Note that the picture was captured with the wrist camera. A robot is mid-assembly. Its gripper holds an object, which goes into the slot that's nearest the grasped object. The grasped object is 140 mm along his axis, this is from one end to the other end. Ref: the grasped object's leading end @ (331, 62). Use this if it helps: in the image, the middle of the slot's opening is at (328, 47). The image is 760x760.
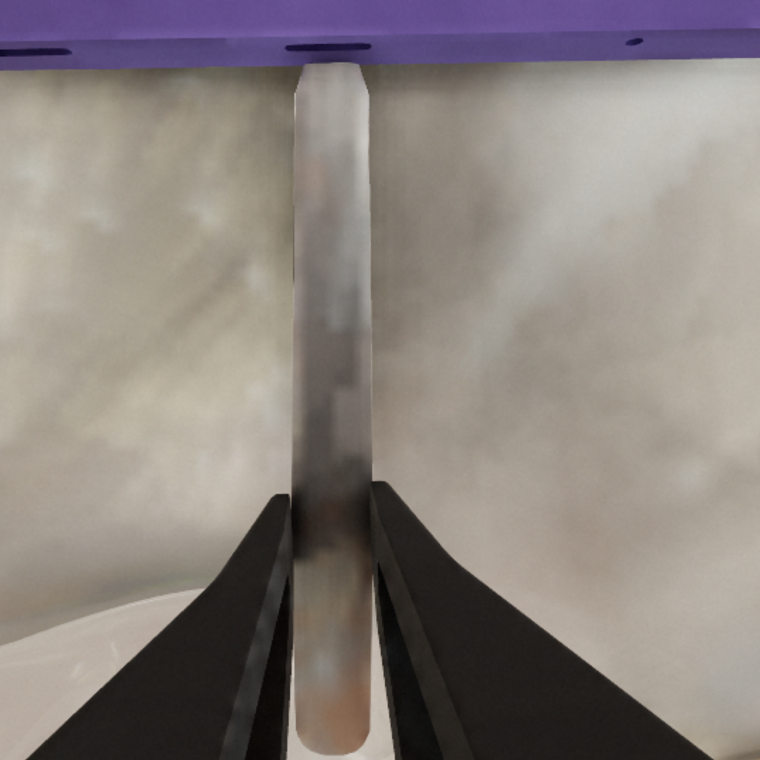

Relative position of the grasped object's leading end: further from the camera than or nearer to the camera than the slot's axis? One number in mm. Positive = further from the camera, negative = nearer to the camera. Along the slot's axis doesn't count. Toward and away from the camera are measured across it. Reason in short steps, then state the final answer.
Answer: Leading end at (331, 62), slot at (328, 47)
Gap along the axis ≈ 0.6 mm
Pushed straight in, it lands at (331, 58)
Its miss has a component of 11.5 px further from the camera
Scale that way ≈ 3.09 px/mm
Offset = 11.5 / 3.09 = 3.7 mm
=> 3.7
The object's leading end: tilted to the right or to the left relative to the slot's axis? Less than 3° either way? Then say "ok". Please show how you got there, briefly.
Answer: Leading end at (331, 62)
50 mm back along its center line: (331, 381)
If it were straight, that would be at (333, 401)
The difference has a component of 1.7 px to the left
At about 6.07 px/mm, that's 1.7 / 6.07 = 0.3 mm
Its rear end leans asin(0.3 / 50) = 0° that way
=> ok
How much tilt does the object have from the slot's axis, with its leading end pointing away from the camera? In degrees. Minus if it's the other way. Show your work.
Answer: If it were straight, the object would be seen about 68° from end-on
It's seen about 83° from end-on
Its rear end leans 83 - 68 = 15° further from the camera, so its leading end points nearer to the camera
=> -15
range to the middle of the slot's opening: 9.6 cm
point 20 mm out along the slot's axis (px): (329, 193)
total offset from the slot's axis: 3.7 mm
